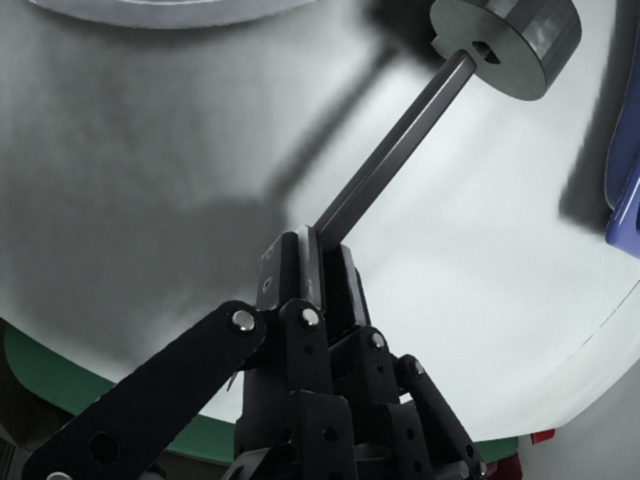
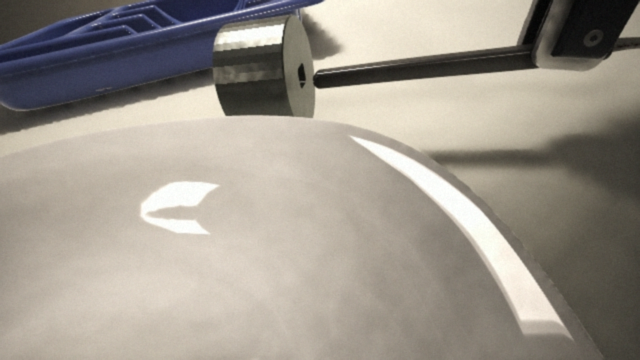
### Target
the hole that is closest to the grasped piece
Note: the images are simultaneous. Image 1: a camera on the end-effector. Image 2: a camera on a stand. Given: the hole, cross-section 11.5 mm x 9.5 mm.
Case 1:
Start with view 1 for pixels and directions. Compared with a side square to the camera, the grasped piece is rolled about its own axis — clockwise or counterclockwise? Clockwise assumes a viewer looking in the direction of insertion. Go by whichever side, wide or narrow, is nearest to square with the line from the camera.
clockwise
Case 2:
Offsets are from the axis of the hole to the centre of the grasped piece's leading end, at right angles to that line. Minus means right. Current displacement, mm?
3.9 mm
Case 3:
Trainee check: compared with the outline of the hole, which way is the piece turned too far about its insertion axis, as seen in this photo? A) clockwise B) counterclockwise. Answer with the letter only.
A
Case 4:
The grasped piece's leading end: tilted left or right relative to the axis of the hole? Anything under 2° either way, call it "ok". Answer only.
ok
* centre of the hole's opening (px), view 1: [486, 52]
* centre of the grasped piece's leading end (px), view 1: [469, 55]
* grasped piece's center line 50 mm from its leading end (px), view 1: [386, 159]
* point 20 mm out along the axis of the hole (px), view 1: [456, 89]
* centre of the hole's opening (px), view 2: [302, 75]
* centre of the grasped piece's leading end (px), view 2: [313, 79]
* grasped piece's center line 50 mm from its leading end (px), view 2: [429, 68]
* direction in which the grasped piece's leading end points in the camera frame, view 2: [-0.97, 0.02, 0.23]
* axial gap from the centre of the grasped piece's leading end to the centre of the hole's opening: 6.4 mm
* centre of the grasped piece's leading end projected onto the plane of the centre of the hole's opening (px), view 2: [300, 81]
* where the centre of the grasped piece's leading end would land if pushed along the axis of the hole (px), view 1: [478, 44]
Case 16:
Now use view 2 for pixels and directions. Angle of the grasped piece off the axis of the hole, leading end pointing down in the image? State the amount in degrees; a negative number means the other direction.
0
